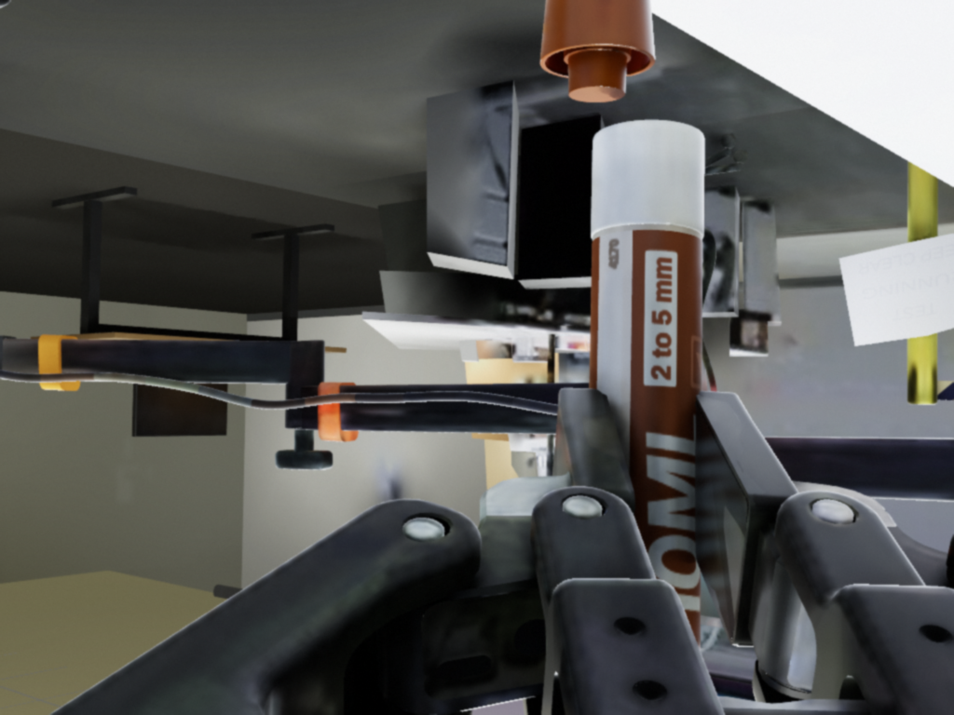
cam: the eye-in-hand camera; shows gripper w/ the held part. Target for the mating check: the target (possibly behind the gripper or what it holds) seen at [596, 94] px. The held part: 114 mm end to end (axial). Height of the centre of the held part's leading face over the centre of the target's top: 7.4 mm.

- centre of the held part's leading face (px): (648, 138)
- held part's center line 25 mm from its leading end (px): (646, 290)
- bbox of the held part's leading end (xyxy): [592, 118, 704, 156]
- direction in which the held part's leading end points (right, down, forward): [0.03, -0.99, 0.14]
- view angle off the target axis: 74.0°
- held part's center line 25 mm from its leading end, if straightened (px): (647, 292)
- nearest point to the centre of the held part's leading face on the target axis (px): (596, 139)
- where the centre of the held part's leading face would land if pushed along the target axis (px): (648, 93)

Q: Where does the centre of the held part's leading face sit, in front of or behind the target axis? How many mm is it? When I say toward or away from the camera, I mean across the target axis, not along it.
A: 0.2 mm in front

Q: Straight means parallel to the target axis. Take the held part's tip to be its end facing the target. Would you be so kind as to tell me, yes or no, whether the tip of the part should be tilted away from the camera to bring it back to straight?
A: No

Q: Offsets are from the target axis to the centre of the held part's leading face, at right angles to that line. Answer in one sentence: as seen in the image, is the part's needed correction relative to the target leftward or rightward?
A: Its needed correction is leftward.

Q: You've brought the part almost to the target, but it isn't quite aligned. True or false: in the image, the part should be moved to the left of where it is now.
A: True

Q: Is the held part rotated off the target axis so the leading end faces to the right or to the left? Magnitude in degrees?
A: 0.5° right
